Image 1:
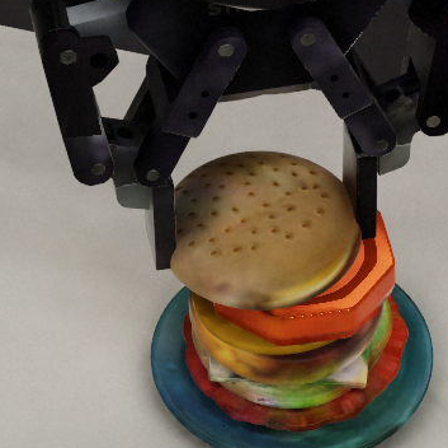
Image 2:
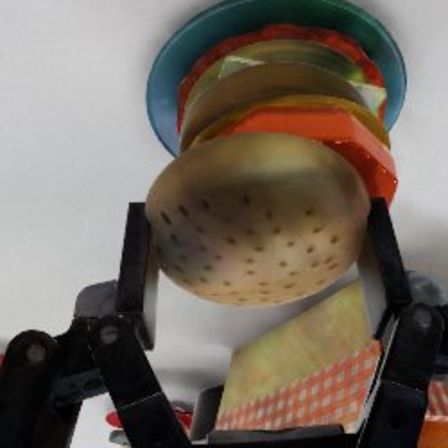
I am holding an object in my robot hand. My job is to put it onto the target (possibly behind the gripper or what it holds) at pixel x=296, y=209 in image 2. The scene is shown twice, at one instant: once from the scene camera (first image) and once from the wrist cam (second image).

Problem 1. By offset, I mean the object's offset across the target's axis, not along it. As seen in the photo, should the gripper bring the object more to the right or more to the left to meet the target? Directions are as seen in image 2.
It should bring it more to the right.
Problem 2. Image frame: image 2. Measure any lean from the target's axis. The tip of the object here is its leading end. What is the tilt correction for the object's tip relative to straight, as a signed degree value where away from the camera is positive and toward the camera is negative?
-4.1°
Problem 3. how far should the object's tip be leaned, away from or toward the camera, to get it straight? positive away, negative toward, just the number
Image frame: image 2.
-4.1°
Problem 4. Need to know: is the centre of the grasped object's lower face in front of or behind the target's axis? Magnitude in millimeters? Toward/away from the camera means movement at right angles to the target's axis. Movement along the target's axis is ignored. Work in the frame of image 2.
3.6 mm in front
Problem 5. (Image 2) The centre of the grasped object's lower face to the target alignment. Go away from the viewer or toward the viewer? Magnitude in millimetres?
3.6 mm away
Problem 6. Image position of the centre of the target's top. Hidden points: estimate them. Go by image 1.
(298, 247)
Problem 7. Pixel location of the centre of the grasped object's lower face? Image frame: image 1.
(260, 241)
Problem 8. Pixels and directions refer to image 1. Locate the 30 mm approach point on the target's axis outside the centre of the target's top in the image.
(300, 184)
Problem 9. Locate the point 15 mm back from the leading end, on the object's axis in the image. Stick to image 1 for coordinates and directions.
(259, 208)
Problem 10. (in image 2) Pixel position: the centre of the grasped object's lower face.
(255, 214)
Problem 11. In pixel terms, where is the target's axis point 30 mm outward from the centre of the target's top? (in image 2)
(306, 294)
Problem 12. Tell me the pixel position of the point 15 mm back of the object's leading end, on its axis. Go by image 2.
(258, 253)
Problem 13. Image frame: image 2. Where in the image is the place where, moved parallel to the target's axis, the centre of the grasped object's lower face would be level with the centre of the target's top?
(255, 206)
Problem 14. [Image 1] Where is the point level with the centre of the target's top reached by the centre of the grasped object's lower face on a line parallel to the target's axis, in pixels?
(259, 247)
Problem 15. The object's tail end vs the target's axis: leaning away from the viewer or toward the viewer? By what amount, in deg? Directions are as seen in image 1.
3.9° away
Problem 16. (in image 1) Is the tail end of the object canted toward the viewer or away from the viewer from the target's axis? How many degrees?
3.9° away
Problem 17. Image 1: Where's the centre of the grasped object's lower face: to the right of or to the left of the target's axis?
Left
